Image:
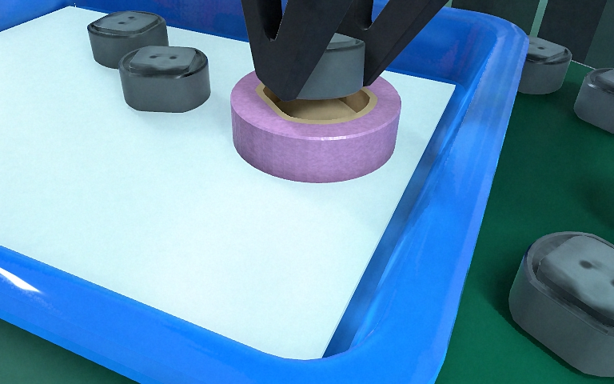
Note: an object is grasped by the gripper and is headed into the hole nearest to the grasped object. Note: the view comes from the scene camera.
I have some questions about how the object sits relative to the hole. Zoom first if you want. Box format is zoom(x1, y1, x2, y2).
zoom(180, 30, 400, 250)
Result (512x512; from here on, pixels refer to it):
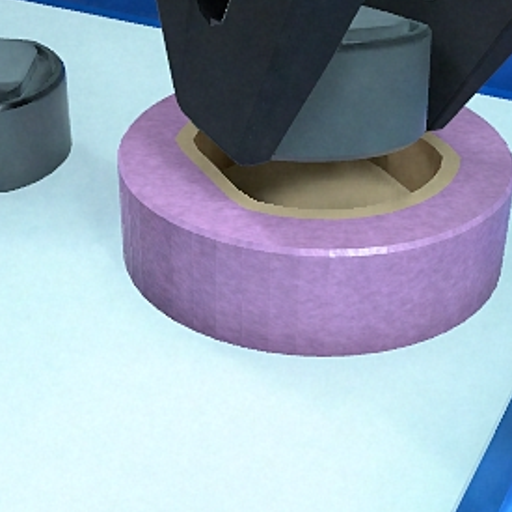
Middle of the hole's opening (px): (317, 148)
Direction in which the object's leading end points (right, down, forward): [-0.01, 0.90, 0.43]
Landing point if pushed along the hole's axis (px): (306, 163)
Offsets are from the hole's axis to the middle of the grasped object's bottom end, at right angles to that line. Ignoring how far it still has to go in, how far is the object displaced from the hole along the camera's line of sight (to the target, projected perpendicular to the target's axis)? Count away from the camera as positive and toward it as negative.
-4.1 mm
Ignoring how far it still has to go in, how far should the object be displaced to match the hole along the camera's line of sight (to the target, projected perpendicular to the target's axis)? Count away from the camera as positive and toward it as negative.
+4.1 mm
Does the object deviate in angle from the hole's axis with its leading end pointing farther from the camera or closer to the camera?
Closer
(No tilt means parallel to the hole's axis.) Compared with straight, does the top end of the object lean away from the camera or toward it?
away
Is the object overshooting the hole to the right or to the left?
left
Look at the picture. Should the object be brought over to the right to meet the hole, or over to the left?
right
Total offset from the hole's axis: 4.3 mm
